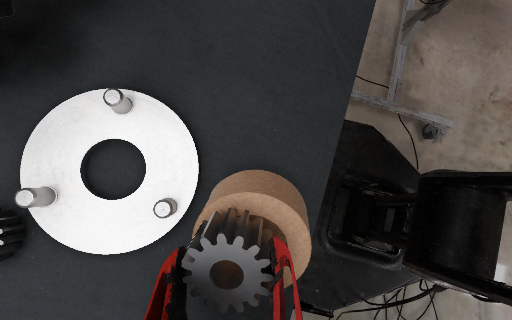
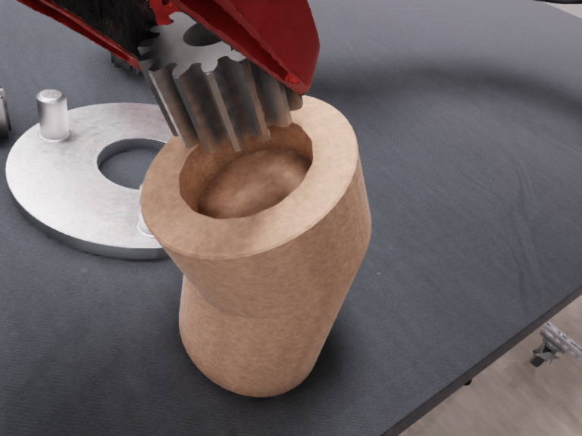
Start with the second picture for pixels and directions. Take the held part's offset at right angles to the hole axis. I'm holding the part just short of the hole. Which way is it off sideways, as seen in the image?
Right.
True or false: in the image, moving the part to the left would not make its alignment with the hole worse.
True
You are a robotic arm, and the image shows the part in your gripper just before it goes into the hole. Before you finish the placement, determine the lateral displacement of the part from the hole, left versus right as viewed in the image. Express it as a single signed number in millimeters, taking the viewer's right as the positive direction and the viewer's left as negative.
+4.7 mm
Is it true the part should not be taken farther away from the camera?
Yes
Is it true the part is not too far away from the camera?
No
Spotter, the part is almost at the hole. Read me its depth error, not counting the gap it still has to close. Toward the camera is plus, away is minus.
-11.7 mm
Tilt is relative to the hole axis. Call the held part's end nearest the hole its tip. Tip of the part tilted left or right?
Left
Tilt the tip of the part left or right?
Right
